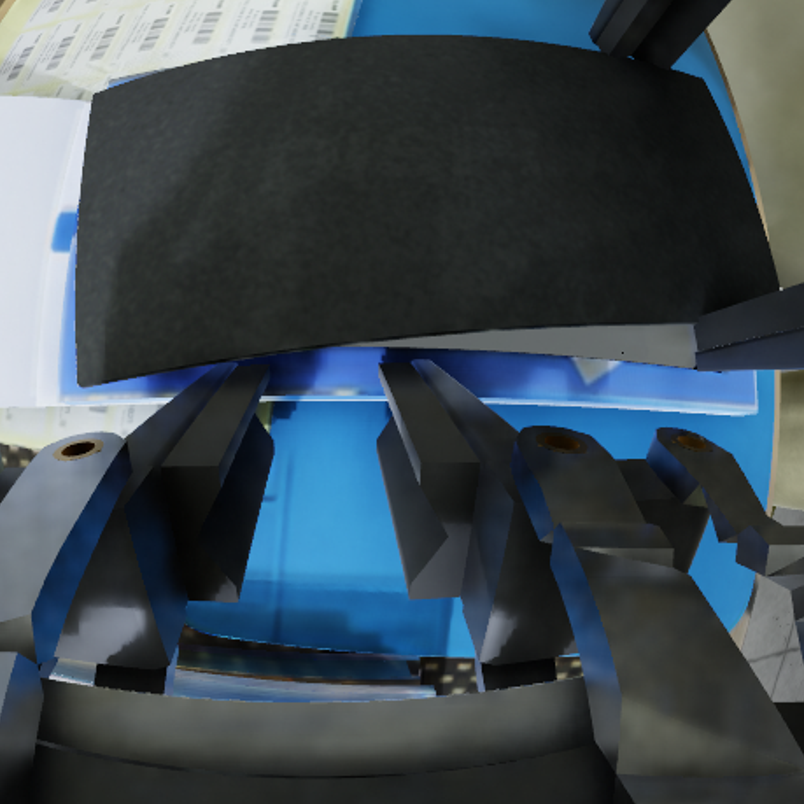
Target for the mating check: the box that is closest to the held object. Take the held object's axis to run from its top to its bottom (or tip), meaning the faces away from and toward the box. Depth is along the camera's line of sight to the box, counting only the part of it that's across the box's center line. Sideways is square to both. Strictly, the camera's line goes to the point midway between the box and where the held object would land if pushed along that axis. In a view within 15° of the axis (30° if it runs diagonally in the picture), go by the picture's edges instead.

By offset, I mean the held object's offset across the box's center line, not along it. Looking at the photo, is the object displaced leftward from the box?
Yes
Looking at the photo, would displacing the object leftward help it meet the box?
No
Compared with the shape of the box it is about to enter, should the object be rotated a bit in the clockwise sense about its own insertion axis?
Yes
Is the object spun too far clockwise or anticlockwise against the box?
anticlockwise
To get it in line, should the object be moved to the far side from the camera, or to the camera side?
To the far side from the camera, 3 mm.
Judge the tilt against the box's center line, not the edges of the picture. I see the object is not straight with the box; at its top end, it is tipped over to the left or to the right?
It is tipped to the left.
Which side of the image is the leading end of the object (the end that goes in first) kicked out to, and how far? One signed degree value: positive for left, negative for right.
-2°
